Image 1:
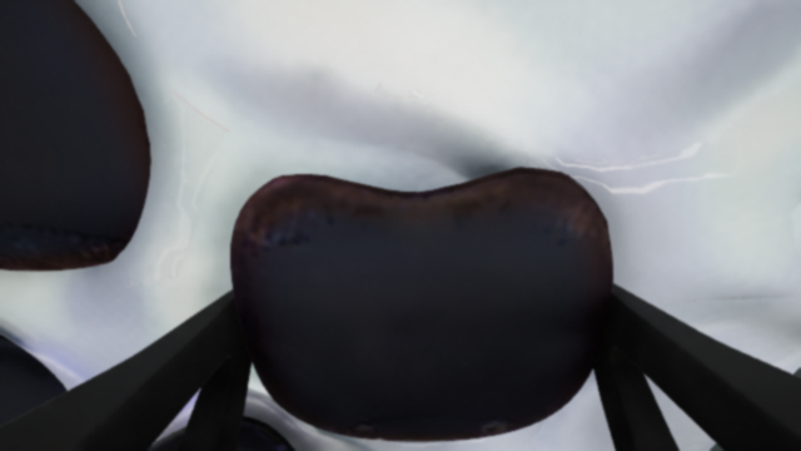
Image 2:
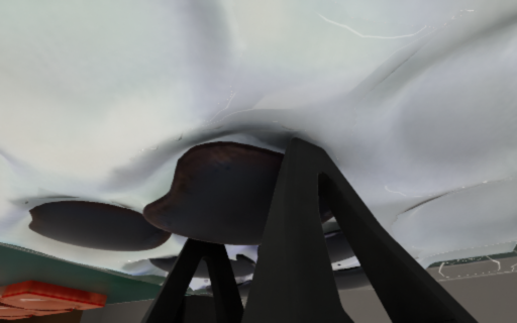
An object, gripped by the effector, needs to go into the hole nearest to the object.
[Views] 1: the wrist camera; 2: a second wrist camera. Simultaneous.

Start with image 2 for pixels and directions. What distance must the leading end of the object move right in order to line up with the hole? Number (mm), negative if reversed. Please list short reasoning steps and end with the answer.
Leading end at [243, 204], hole at [252, 192]
Gap along the axis ≈ 10.7 mm
Pushed straight in, it lands at [244, 182]
Its miss has a component of 7.9 px left
Scale that way ≈ 2.19 px/mm
Offset = 7.9 / 2.19 = 3.6 mm
=> 3.6

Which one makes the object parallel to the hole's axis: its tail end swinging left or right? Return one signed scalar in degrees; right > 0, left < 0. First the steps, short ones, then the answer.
Leading end at [243, 204]
10 mm back along its center line: [244, 227]
If it were straight, that would be at [243, 227]
The difference has a component of 0.7 px right
At about 2.48 px/mm, that's 0.7 / 2.48 = 0.3 mm
Its tail end leans asin(0.3 / 10) = 2° that way, so its leading end points left
=> -2

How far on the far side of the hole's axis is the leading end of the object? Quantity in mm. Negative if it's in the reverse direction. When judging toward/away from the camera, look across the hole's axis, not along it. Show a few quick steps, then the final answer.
Image 2: leading end at [243, 204], hole at [252, 192]
Image 1: leading end at [417, 317], hole at [395, 311]
Let g be the gap along the axis, d the offset away from image 2's camera, and s the offset to the right in image 2
s ≈ -3.6 mm
In image 2 it looks 5.0 mm out along the axis: 0.87 g + 0.48 d + 0.01 s = 5.0
In image 1 it looks 4.8 mm across the axis (right is positive): -0.79 d + 0.61 s = 4.8
Solving: g = 10.7 mm, d = -8.9 mm
=> -8.9
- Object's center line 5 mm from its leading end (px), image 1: [417, 334]
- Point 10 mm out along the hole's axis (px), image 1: [393, 341]
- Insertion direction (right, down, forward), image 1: [0.04, -0.54, 0.84]
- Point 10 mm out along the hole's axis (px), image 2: [252, 212]
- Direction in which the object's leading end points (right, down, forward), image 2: [-0.05, -0.82, 0.57]
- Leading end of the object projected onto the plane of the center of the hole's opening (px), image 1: [418, 285]

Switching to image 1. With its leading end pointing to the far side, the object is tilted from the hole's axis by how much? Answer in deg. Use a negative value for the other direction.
-1

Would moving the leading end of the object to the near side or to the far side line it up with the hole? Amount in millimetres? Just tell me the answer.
Far side, 8.2 mm

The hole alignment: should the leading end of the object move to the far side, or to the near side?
Far side
